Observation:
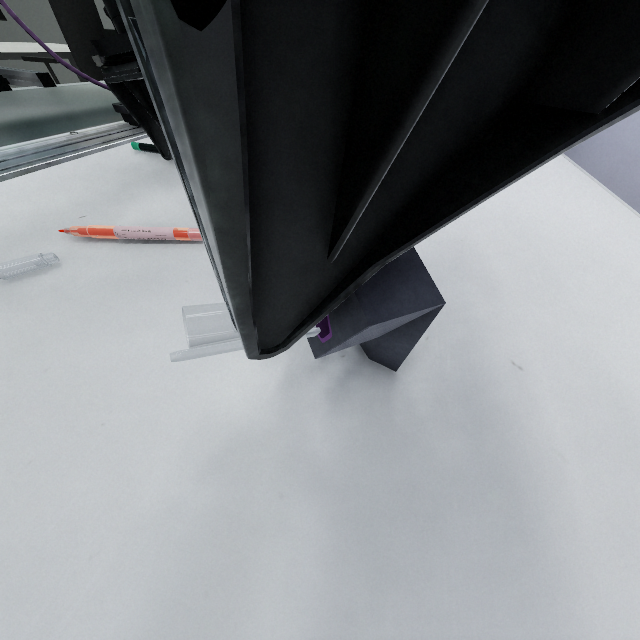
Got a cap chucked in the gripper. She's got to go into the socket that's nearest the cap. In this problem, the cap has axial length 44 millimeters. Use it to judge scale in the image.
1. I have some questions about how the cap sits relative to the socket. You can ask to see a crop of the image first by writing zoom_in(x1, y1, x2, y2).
zoom_in(120, 210, 360, 450)
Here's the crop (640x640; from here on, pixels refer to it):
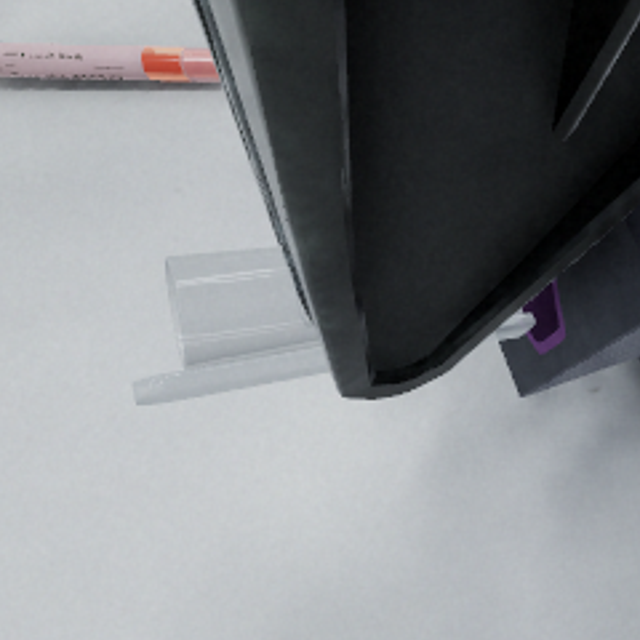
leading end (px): [509, 280]
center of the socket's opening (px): [524, 276]
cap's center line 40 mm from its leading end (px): [172, 331]
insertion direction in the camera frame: [0.83, -0.20, 0.52]
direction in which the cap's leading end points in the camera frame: [0.81, -0.14, 0.56]
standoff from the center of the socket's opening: 2.0 mm
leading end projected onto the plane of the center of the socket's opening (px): [521, 277]
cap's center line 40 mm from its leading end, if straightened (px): [176, 355]
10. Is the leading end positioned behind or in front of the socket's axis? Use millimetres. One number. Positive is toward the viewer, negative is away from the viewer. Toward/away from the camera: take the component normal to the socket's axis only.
-0.8
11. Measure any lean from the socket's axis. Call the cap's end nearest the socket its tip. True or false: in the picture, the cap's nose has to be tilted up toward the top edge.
True
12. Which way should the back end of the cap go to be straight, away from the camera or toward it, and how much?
Away from the camera, 3 degrees.
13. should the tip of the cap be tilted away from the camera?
no
